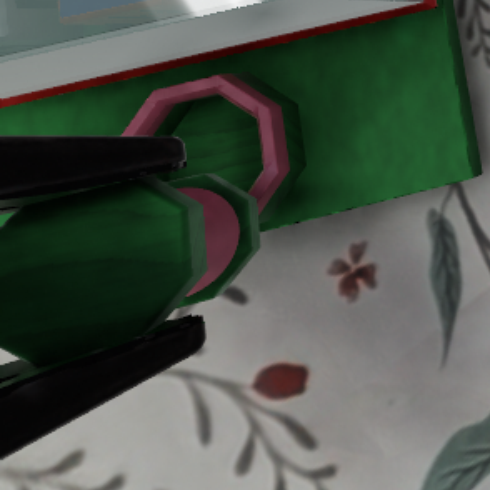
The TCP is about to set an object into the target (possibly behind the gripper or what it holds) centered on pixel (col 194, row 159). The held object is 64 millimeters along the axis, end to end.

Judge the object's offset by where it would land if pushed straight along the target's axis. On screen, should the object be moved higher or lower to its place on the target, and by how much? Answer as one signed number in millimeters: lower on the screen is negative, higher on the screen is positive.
+14.7 mm

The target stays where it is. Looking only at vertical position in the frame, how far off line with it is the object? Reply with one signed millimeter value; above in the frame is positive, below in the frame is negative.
-14.7 mm

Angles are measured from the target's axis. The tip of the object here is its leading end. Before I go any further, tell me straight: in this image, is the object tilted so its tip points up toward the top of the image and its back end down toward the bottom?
No

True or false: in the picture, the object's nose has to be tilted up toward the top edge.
True

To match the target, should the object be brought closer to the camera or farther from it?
Farther

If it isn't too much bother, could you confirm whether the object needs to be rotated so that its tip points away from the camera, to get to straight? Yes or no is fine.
No

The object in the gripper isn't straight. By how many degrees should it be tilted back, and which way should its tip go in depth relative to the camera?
25°, tip toward the camera

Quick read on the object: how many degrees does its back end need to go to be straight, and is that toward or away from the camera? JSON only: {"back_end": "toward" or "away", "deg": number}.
{"back_end": "away", "deg": 25}
